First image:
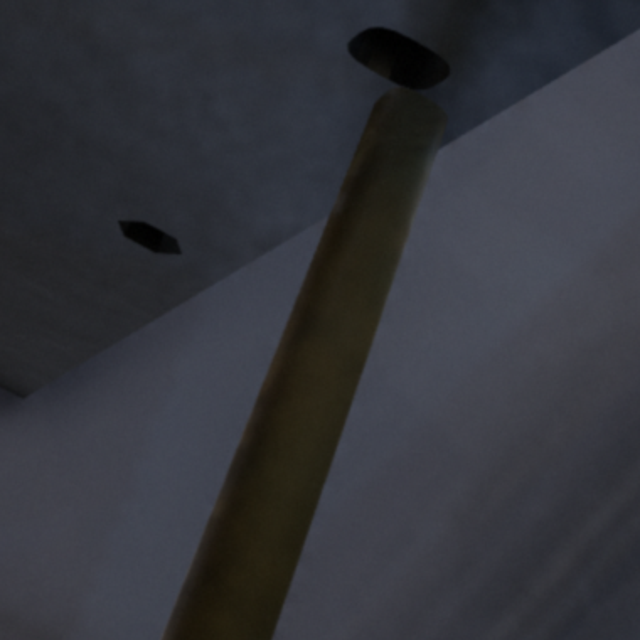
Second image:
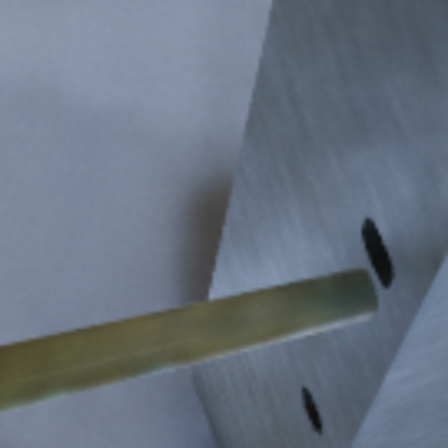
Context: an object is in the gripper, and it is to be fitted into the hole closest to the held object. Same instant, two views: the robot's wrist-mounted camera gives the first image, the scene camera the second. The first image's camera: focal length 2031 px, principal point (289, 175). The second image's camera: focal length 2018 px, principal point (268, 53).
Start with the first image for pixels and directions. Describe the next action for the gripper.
Tilt the object's rear end 12.1° away from the viewer, pivoting on its leading end. Shift the object 2 mm to the left and 2 mm toward the viewer. Then slide it straight in.
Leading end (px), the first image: (410, 113)
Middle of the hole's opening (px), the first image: (398, 59)
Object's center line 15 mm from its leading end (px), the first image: (333, 320)
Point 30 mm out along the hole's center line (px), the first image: (202, 541)
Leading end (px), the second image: (365, 293)
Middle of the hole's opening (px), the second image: (377, 253)
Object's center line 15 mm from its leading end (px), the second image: (196, 333)
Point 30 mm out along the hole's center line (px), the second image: (24, 375)
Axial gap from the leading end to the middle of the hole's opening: 2 mm
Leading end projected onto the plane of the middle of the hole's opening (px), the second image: (385, 286)
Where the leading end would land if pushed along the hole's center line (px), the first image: (420, 87)

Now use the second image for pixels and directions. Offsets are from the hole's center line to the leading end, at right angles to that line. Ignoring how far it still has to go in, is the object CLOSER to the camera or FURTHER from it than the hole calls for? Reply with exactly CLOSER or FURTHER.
FURTHER

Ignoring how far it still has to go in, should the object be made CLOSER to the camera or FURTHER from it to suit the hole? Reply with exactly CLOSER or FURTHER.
CLOSER
